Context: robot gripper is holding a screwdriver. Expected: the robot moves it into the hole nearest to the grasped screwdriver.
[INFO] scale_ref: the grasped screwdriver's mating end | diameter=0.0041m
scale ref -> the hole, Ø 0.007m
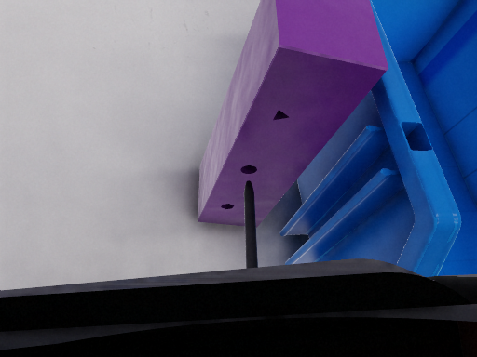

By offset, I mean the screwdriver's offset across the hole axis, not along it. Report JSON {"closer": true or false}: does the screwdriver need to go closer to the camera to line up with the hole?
{"closer": false}

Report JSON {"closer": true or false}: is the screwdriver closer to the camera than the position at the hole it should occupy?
{"closer": true}

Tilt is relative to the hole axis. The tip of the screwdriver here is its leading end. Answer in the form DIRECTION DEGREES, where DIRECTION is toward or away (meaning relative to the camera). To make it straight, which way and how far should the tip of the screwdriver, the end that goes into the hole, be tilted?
toward 8

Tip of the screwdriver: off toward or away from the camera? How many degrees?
Away, 8°
